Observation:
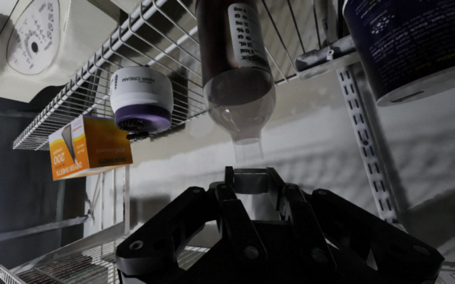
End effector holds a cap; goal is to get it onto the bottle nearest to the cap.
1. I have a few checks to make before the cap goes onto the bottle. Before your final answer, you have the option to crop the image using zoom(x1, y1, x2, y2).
zoom(210, 130, 310, 230)
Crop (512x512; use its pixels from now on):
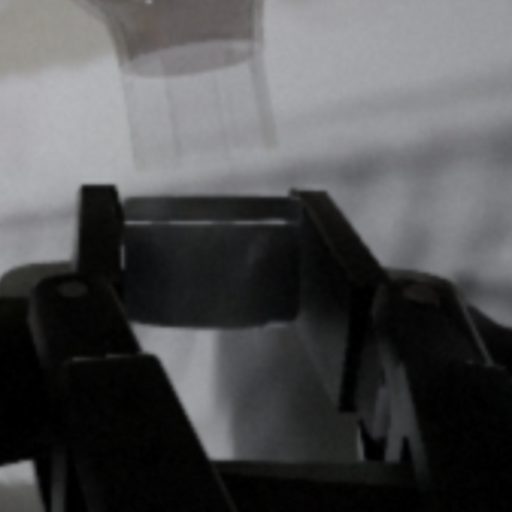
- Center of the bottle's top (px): x=205, y=160
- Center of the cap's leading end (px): x=210, y=198
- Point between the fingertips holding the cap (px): x=200, y=232
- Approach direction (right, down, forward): [-0.13, -0.97, 0.22]
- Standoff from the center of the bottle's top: 6.7 mm
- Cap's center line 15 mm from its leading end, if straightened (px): x=224, y=286
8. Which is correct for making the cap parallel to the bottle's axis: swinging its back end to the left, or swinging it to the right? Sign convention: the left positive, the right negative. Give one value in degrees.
-8
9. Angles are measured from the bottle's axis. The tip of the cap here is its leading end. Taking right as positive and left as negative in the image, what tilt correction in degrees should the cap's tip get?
-8°
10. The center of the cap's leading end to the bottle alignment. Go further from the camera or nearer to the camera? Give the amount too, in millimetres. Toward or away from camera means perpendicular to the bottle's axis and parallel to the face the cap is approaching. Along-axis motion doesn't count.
Hard to tell from this view: probably between 14.0 mm nearer and 10.0 mm further. I'd look again from closer, or from another side.
